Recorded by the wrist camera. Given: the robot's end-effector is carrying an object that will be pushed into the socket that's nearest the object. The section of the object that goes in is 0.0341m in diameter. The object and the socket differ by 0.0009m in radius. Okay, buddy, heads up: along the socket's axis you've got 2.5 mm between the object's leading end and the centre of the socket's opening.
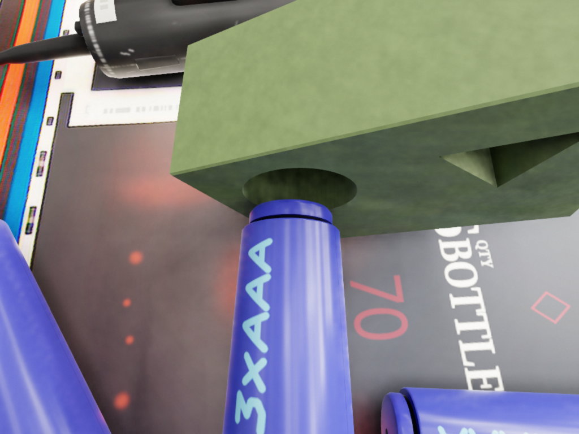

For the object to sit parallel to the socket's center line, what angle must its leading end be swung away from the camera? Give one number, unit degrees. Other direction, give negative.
0.4
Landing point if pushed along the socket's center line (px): (291, 203)
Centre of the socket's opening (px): (299, 193)

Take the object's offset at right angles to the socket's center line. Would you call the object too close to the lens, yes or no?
No

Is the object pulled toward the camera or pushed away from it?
pushed
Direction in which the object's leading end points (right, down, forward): [0.01, -0.95, 0.31]
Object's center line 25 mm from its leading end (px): (290, 284)
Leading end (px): (291, 210)
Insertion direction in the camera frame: [0.01, -0.95, 0.31]
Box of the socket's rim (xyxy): [242, 168, 357, 212]
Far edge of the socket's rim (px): (298, 212)
